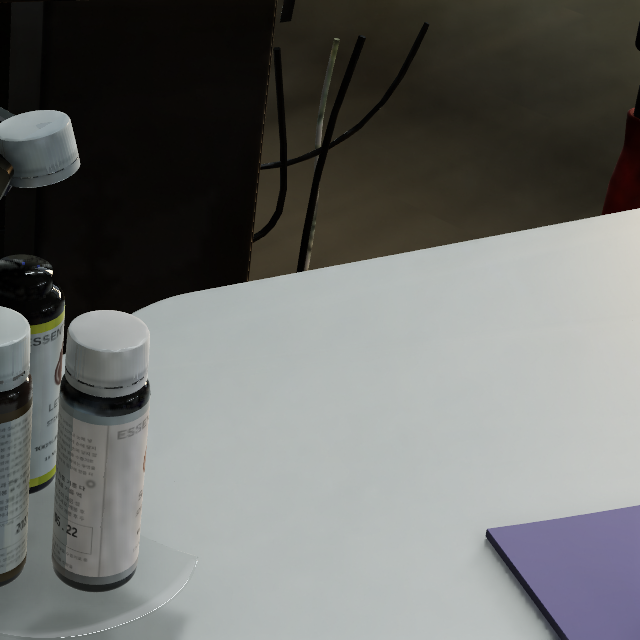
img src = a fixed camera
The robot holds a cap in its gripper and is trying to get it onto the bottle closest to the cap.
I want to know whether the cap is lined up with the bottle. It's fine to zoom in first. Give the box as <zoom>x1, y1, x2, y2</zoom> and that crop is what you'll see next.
<zoom>0, 100, 230, 330</zoom>
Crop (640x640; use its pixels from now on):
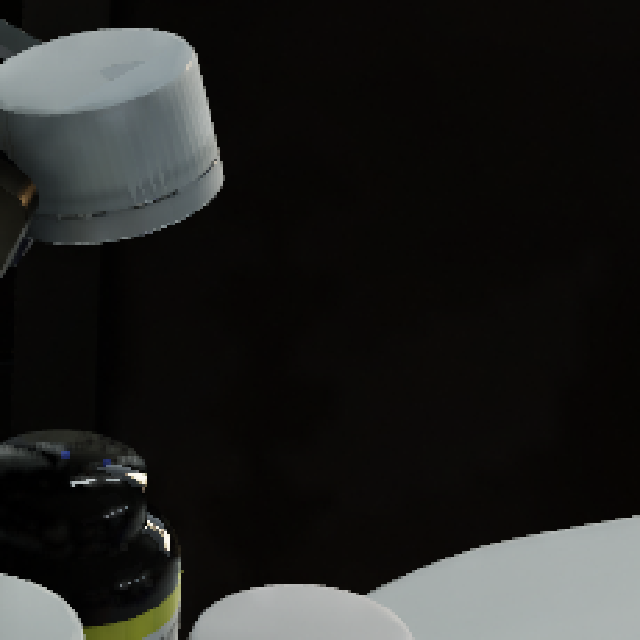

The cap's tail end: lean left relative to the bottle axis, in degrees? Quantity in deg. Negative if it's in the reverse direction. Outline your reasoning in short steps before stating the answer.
Lower end at x=115, y=197
10 mm back along its center line: x=94, y=104
If it were straight, that would be at x=119, y=106
The difference has a component of 24.2 px left
At about 10.42 px/mm, that's 24.2 / 10.42 = 2.3 mm
Its tail end leans asin(2.3 / 10) = 13° that way, so its lower end points right
Answer: 13

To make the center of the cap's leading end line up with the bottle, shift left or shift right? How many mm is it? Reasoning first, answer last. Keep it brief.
Lower end at x=115, y=197, bottle at x=65, y=469
Gap along the axis ≈ 26.1 mm
Pushed straight on, it lands at x=106, y=429
Its miss has a component of 39.5 px right
Scale that way ≈ 10.15 px/mm
Offset = 39.5 / 10.15 = 3.9 mm
Answer: left, 3.9 mm

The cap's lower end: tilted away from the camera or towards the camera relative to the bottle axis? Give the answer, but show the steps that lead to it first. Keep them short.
If it were straight, the cap would be seen about 63° from end-on
It's seen about 67° from end-on
Its tail end leans 67 - 63 = 4° away from the camera, so its lower end points towards the camera
Answer: towards

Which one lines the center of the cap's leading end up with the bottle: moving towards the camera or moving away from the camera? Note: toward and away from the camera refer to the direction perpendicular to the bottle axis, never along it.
towards

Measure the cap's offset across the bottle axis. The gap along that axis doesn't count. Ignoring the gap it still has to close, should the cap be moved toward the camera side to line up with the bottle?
Yes
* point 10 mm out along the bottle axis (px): x=68, y=381
